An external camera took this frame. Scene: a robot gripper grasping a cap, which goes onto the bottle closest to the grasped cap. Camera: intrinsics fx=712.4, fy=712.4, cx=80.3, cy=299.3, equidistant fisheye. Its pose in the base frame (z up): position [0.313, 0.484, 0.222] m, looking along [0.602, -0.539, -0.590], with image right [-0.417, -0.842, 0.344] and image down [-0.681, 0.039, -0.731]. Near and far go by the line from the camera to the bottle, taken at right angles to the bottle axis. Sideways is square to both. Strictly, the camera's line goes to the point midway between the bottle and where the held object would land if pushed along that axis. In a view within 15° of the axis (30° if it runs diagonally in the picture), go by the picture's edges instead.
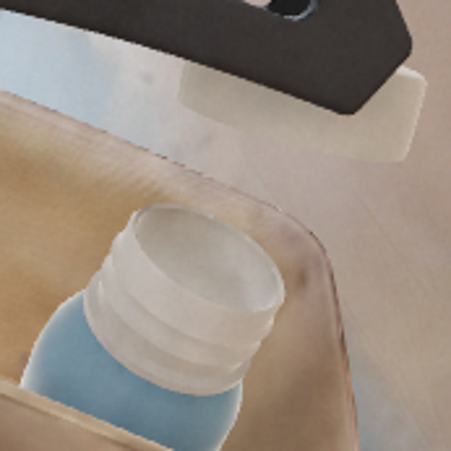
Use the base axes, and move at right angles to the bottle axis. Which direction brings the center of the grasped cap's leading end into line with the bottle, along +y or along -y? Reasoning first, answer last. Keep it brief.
Move right ≈ -1.2 mm, along [-0.78, -0.63, 0.00]
Move farther from the camera ≈ 5.7 mm, along [0.63, -0.78, 0.00]
y: -1.2 × -0.63 + 5.7 × -0.78 = -3.7 mm
So: -y
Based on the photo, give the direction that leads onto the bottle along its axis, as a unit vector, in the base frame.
[0.00, 0.00, -1.00]
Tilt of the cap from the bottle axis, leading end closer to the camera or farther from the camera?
closer
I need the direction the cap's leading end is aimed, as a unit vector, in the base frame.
[-0.26, -0.08, -0.96]
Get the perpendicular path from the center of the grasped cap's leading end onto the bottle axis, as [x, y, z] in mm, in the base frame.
[4.5, -3.7, 0.0]
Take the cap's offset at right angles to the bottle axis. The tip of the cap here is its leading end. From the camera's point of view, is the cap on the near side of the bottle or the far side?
The near side.
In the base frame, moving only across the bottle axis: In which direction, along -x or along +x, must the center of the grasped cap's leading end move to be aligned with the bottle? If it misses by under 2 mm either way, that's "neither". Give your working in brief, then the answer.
Move right ≈ -1.2 mm, along [-0.78, -0.63, 0.00]
Move farther from the camera ≈ 5.7 mm, along [0.63, -0.78, 0.00]
x: -1.2 × -0.78 + 5.7 × 0.63 = 4.5 mm
So: +x
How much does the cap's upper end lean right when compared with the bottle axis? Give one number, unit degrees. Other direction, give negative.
-15
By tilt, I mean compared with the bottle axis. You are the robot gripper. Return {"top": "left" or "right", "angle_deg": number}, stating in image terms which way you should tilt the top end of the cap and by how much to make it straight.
{"top": "right", "angle_deg": 15}
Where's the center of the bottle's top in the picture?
(210, 253)
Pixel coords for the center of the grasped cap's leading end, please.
(291, 121)
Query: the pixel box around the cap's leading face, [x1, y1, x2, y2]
[175, 90, 405, 162]
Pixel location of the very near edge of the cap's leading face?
(277, 141)
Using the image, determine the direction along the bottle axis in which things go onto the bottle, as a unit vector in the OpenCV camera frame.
[-0.34, 0.73, 0.59]
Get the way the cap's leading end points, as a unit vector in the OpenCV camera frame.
[-0.15, 0.88, 0.45]
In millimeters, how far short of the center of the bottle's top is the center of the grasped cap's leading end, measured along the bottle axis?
33.3 mm
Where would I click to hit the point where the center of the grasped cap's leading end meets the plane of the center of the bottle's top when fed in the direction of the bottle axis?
(208, 268)
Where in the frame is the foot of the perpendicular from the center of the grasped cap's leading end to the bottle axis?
(289, 110)
